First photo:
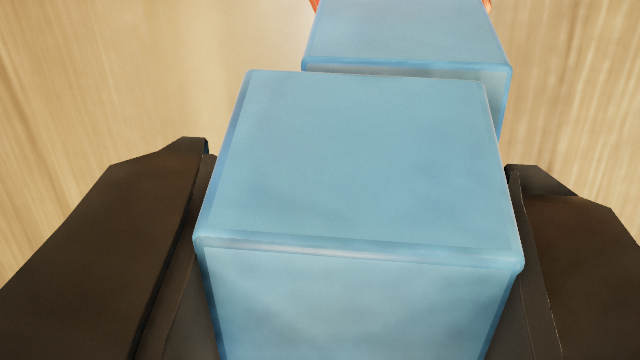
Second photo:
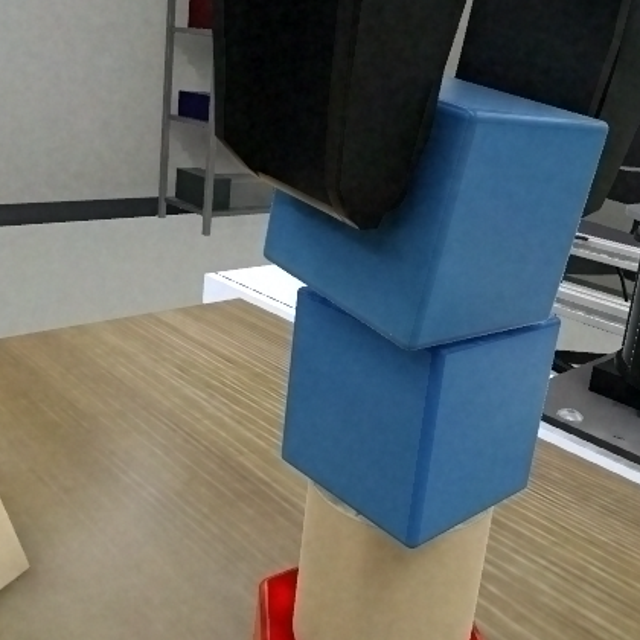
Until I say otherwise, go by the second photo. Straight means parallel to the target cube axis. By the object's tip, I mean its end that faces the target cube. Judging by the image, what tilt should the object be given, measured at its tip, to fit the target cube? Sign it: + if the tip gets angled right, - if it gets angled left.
6°

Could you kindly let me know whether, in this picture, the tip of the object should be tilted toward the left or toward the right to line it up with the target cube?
The tip should be tilted toward the right.

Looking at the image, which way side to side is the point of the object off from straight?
Left

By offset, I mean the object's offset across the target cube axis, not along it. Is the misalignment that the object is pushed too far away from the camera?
No

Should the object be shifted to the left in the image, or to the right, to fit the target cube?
It should be shifted to the right.

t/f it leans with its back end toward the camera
true
